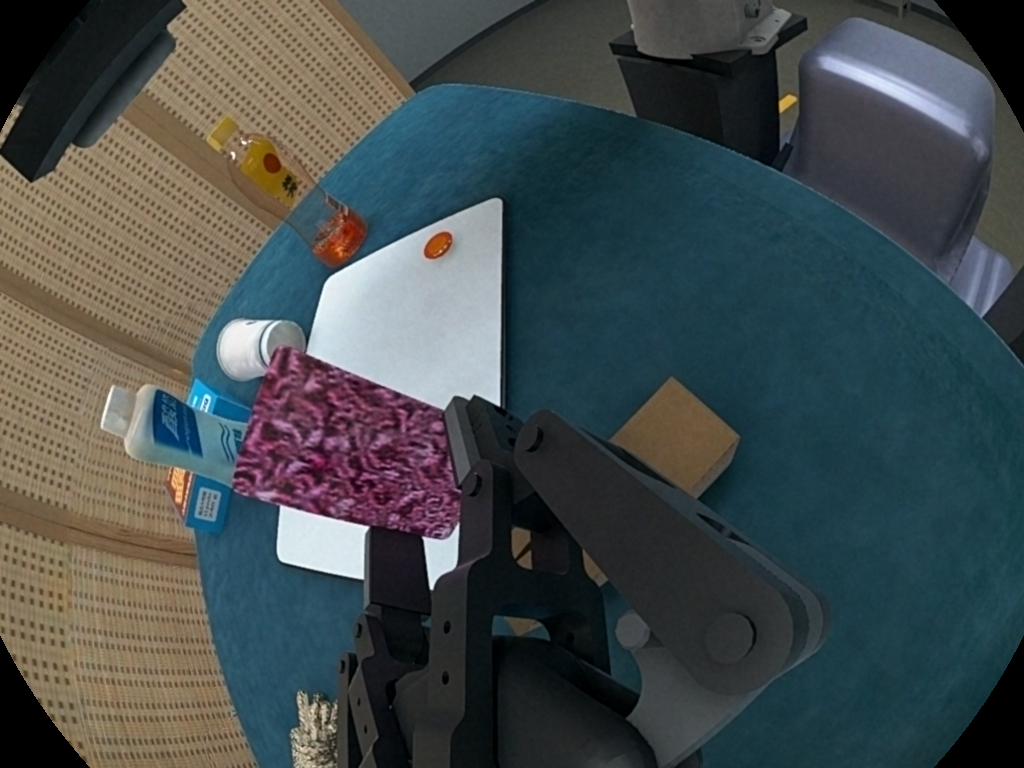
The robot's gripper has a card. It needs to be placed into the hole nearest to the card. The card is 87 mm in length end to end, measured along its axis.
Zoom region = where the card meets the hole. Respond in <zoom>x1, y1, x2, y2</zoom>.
<zoom>110, 188, 690, 768</zoom>
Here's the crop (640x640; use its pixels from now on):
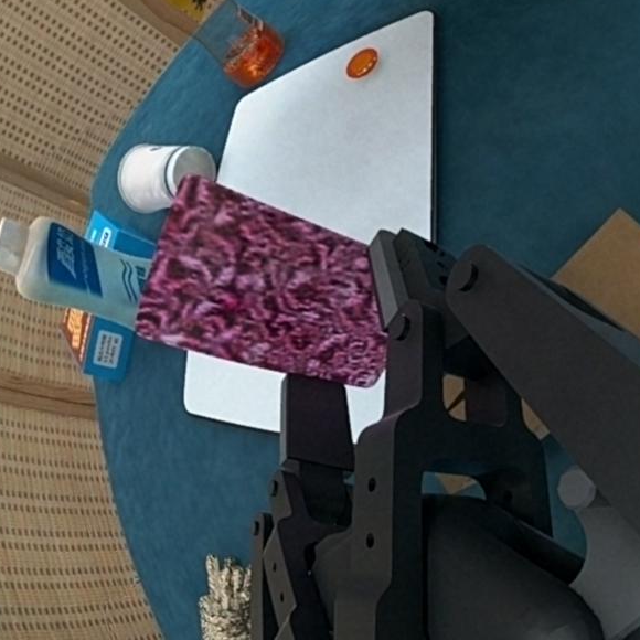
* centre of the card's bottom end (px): (410, 336)
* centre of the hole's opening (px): (498, 361)
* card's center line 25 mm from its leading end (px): (347, 320)
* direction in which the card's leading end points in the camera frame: [0.75, 0.35, 0.57]
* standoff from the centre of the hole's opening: 14.0 mm
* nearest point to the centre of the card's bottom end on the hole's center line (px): (483, 359)
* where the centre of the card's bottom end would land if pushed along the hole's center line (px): (430, 341)
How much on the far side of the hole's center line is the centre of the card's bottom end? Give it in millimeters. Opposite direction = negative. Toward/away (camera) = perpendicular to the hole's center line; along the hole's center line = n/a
27.9
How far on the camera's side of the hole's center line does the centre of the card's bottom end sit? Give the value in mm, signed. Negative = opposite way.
-27.9
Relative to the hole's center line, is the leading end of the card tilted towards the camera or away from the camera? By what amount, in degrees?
22.6 deg towards
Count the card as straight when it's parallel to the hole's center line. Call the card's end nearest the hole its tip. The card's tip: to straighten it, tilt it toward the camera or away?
Away, by 22.6°.
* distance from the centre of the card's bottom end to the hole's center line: 28.0 mm
